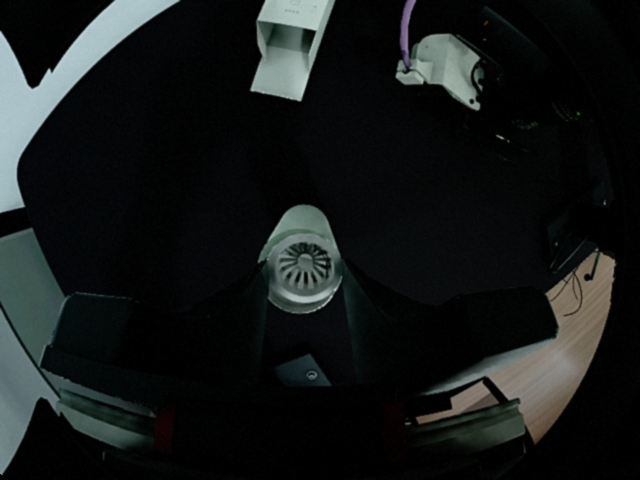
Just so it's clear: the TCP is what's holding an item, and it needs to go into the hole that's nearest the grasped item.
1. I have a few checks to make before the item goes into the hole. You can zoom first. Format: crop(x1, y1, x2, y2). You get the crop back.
crop(210, 130, 410, 330)
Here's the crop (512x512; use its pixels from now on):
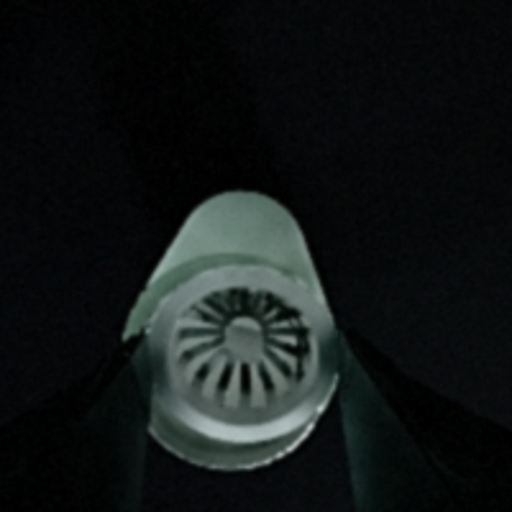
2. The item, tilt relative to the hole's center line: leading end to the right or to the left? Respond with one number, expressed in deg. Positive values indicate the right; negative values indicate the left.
0.2
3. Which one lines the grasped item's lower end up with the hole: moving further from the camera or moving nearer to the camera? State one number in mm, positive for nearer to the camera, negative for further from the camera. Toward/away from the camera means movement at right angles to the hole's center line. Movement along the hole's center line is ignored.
-15.7
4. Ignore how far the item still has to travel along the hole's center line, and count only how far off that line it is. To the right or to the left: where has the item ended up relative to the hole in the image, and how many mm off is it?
To the right, 3.1 mm
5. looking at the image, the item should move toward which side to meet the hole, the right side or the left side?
the left side
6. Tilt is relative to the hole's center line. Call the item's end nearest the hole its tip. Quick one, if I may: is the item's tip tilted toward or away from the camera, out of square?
Toward
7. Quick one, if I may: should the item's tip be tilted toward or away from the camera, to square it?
Away
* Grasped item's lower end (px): (244, 330)
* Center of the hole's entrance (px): (227, 383)
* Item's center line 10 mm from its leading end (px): (243, 346)
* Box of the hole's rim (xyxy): [134, 292, 321, 465]
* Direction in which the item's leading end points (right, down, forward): [-0.03, -0.31, 0.95]
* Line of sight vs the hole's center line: 22.5 degrees
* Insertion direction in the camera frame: [-0.03, -0.24, 0.97]
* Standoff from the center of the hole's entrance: 3.5 mm
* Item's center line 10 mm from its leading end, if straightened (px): (243, 343)
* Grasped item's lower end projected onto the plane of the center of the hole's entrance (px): (244, 326)
